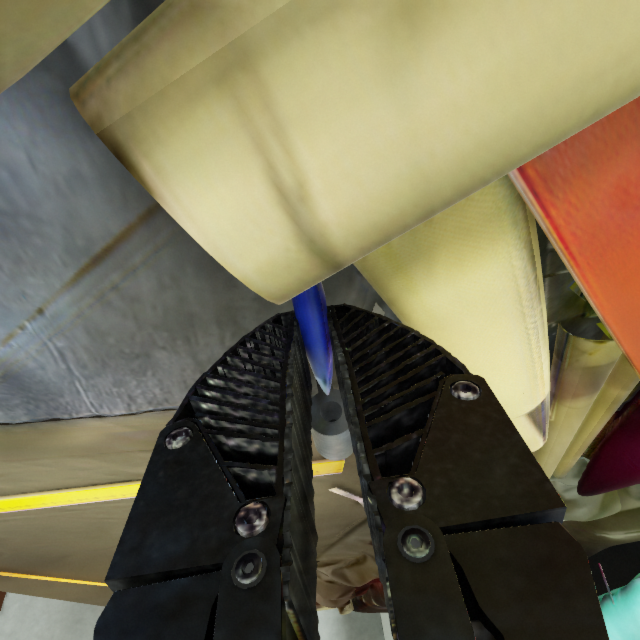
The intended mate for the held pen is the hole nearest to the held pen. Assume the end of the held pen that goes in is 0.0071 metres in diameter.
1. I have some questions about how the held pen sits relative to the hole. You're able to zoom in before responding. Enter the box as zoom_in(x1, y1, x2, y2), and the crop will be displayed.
zoom_in(280, 340, 390, 450)
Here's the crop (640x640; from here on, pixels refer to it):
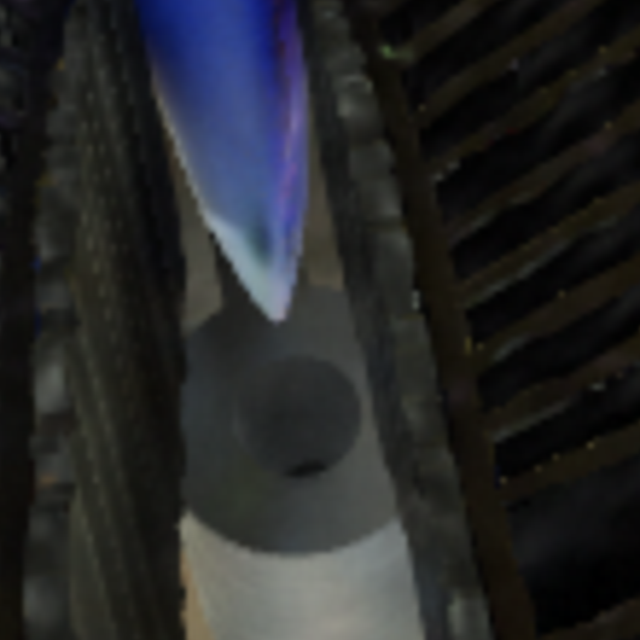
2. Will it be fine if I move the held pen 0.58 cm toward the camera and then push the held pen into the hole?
Yes. It's already straight, so go ahead.
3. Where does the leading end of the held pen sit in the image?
(276, 312)
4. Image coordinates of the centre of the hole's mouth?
(297, 415)
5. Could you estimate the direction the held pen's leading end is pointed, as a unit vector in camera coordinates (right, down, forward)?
[0.10, 0.60, 0.79]
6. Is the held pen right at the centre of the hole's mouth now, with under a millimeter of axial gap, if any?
no
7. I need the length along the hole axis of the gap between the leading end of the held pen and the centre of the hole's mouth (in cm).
0.42 cm
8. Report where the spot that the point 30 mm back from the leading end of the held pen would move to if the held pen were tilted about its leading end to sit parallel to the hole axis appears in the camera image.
(234, 76)
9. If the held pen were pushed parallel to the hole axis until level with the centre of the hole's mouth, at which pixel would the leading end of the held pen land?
(281, 340)
